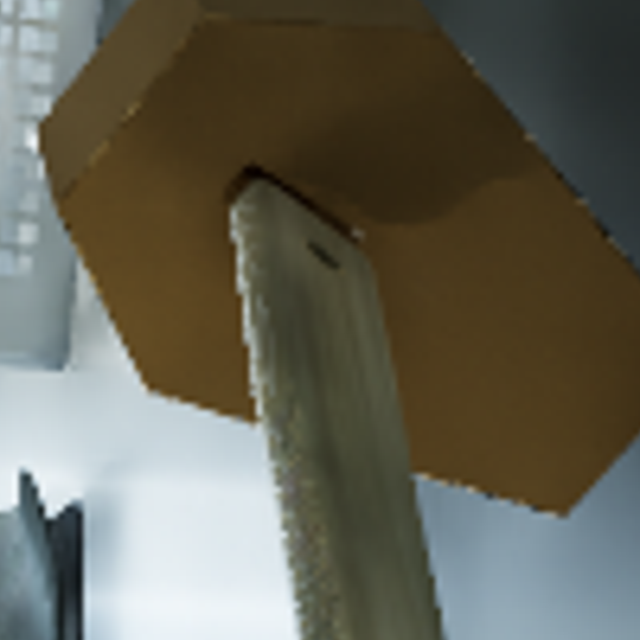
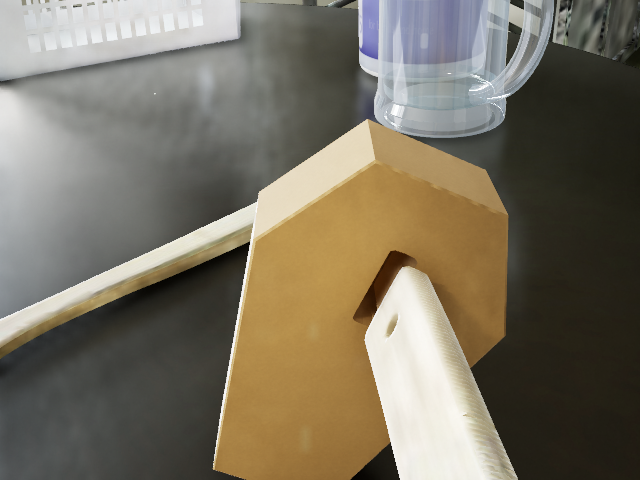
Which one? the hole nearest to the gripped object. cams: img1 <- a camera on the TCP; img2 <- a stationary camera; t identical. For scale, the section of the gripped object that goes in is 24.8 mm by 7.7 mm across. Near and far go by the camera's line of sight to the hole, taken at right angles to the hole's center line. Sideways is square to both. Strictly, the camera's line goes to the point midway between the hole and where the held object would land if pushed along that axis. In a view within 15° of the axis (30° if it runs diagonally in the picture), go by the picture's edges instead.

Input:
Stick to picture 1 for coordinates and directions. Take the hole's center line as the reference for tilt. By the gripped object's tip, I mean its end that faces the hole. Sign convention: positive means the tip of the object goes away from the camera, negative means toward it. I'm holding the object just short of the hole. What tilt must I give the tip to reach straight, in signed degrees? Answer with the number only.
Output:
-8

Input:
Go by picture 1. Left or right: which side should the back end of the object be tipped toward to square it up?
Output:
Right

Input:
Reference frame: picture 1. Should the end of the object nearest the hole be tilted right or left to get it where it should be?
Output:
left

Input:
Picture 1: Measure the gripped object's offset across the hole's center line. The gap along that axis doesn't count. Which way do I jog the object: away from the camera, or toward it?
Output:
away

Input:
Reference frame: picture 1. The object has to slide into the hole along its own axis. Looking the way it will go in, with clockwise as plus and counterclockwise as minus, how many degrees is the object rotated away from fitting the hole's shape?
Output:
+2°
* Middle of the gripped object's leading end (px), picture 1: [301, 230]
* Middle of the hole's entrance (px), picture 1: [292, 218]
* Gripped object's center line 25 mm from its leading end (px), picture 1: [309, 297]
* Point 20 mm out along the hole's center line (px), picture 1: [320, 276]
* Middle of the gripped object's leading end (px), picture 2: [394, 304]
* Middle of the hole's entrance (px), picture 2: [384, 290]
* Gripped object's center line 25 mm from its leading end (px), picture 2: [406, 345]
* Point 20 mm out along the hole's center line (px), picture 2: [391, 333]
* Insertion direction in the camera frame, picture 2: [-0.01, -0.49, 0.87]
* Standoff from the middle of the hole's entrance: 8 mm
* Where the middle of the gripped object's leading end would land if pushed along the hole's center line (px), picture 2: [391, 287]
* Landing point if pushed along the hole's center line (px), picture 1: [290, 208]
